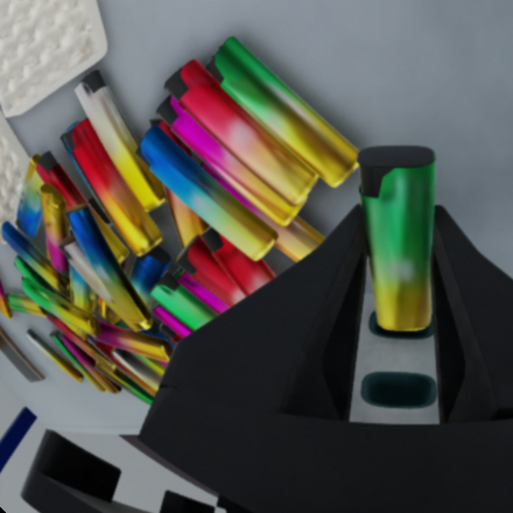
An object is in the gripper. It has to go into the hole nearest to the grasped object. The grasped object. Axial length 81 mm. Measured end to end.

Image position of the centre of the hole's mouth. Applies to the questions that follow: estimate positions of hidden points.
(402, 323)
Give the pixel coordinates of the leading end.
(404, 321)
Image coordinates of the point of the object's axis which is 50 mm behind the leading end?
(399, 237)
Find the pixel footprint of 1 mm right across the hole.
2.4
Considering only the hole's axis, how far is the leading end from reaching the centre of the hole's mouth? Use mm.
8.2 mm
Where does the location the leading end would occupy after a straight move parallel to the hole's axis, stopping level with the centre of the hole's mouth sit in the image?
(402, 331)
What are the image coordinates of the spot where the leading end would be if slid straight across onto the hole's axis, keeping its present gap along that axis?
(403, 313)
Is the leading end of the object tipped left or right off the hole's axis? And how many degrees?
right, 5°
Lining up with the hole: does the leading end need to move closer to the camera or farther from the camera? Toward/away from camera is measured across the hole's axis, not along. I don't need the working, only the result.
farther
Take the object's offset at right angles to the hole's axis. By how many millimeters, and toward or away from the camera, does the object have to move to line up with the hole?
4.2 mm away from the camera.
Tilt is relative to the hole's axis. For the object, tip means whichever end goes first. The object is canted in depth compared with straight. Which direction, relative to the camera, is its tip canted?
Away from the camera
